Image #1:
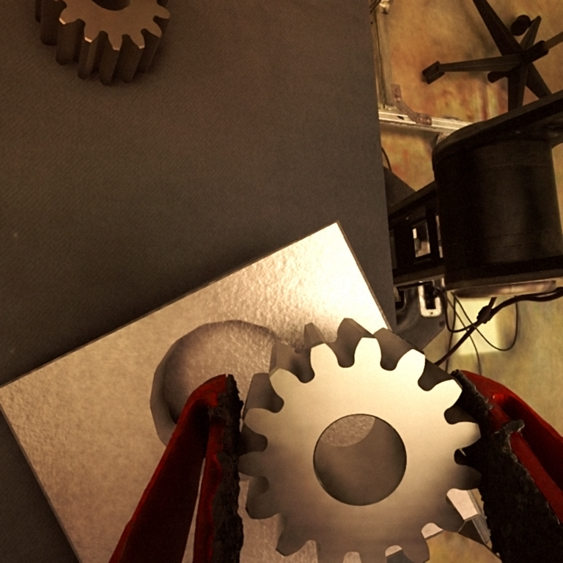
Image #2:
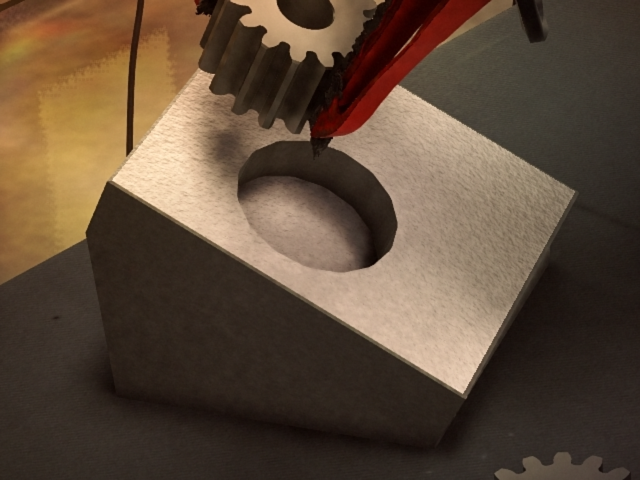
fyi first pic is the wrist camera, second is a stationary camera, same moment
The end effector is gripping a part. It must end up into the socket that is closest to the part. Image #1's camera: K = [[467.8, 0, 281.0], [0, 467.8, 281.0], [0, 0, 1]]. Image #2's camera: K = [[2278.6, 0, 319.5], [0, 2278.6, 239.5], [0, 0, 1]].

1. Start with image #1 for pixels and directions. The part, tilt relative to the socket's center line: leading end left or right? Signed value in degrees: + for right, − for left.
0
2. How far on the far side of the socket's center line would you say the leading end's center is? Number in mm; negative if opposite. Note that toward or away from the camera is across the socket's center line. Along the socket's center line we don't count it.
-6
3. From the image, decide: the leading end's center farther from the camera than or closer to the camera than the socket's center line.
closer
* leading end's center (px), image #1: [340, 412]
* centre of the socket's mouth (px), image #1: [231, 401]
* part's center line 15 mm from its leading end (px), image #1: [350, 437]
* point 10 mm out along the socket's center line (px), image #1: [227, 412]
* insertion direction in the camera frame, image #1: [0.01, -0.04, 1.00]
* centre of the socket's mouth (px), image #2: [317, 204]
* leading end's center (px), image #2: [274, 74]
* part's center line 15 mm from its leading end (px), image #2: [292, 34]
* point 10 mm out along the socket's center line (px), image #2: [330, 180]
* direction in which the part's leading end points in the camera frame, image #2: [-0.33, 0.62, 0.71]
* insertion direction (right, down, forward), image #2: [-0.33, 0.62, 0.71]
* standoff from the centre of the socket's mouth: 25 mm
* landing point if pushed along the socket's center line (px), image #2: [244, 137]
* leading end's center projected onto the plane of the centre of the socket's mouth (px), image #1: [330, 382]
